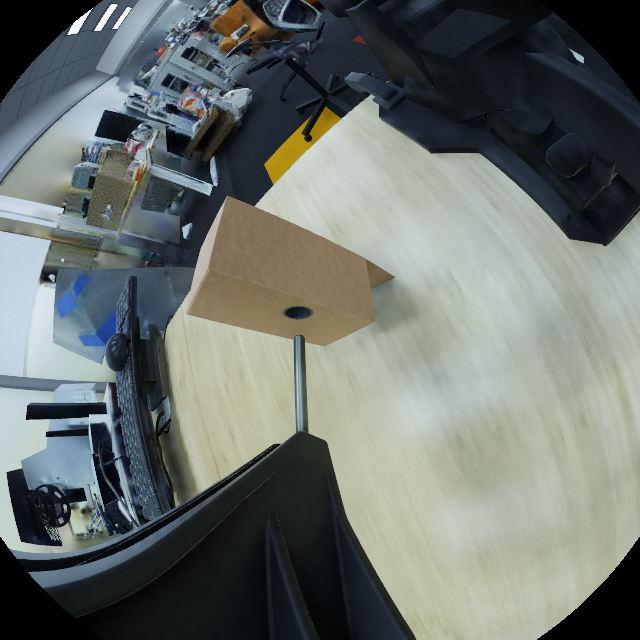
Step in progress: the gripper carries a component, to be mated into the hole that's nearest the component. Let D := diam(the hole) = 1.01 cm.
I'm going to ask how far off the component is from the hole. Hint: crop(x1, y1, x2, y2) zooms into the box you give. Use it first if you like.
crop(220, 280, 390, 450)
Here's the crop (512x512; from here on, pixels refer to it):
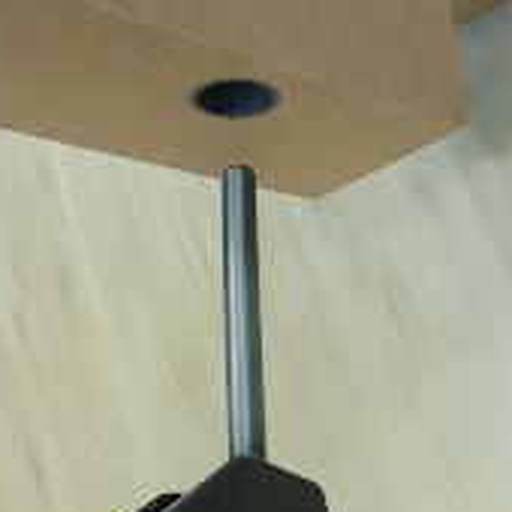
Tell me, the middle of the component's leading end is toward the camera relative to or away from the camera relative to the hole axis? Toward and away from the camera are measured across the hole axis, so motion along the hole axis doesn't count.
Toward
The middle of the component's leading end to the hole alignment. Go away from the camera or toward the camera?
Away
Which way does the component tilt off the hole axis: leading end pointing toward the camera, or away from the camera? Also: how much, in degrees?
Away, 1 degree
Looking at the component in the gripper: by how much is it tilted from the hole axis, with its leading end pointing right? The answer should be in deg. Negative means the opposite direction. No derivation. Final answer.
-1
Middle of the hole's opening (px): [235, 99]
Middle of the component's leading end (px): [238, 169]
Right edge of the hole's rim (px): [274, 99]
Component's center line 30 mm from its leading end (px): [246, 416]
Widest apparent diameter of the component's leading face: 35 px
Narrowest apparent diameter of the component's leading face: 13 px
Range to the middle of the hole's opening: 10.6 cm
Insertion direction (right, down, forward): [-0.04, -0.90, 0.43]
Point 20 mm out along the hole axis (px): [236, 245]
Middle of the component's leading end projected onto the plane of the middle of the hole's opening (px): [237, 88]
